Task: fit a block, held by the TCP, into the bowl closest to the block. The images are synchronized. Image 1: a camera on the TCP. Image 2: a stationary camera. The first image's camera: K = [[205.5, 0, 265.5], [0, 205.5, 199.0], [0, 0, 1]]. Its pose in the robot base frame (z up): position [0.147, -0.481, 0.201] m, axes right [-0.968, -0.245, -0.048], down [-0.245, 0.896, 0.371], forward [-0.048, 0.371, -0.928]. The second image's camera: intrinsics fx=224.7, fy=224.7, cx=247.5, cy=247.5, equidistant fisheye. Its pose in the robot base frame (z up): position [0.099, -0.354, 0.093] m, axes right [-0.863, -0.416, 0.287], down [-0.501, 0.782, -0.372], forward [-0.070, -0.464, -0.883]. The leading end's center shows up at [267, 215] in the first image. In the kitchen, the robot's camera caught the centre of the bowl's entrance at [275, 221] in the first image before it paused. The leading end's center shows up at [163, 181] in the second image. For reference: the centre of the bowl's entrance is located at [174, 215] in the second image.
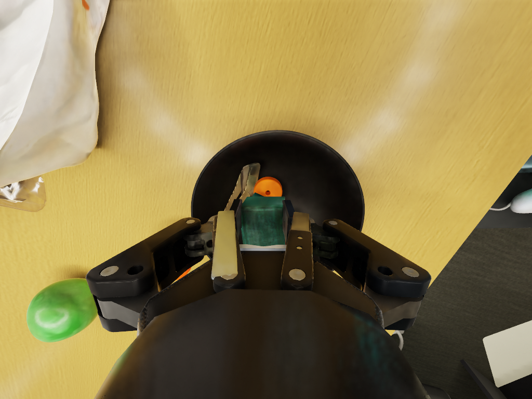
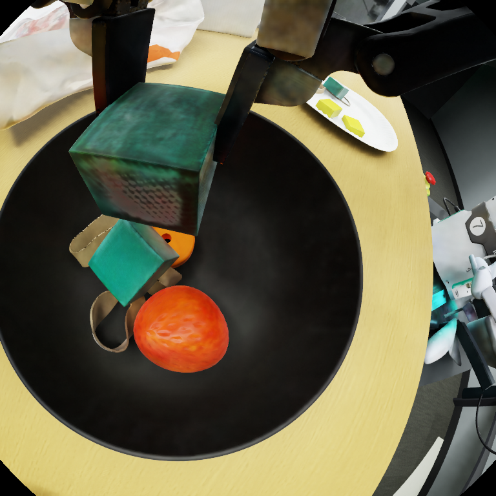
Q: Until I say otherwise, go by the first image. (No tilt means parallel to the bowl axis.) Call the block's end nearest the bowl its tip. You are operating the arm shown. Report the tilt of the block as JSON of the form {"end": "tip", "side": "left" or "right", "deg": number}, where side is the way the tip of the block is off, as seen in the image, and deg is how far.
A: {"end": "tip", "side": "right", "deg": 3}
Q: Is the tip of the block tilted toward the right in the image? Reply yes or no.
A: yes
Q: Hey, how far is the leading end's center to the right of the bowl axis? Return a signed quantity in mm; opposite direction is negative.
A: -8.5
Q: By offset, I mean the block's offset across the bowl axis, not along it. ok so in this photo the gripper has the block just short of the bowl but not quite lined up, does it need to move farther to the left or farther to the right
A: farther to the right
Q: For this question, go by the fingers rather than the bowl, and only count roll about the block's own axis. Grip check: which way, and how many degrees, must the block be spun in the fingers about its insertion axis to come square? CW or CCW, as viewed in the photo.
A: CW 5°
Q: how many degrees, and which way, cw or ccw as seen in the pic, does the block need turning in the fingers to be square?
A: 5° cw
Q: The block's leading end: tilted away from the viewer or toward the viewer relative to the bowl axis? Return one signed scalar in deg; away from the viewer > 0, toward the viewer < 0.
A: +1
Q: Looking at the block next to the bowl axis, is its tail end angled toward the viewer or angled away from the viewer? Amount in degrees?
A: toward, 1 degree
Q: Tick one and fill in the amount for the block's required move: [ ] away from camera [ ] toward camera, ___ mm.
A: Away from camera, 9.0 mm
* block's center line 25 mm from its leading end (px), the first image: [264, 227]
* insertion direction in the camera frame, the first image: [0.05, -0.37, 0.93]
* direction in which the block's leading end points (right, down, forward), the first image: [0.11, -0.34, 0.93]
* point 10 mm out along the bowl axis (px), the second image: [174, 199]
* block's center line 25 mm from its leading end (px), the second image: [159, 126]
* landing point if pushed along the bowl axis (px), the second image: [163, 189]
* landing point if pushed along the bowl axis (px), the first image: [267, 212]
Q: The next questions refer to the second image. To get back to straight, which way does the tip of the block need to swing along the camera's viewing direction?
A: Away from the camera
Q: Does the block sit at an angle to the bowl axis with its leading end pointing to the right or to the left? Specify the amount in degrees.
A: right, 2 degrees
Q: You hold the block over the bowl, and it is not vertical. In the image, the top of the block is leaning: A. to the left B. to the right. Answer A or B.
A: A
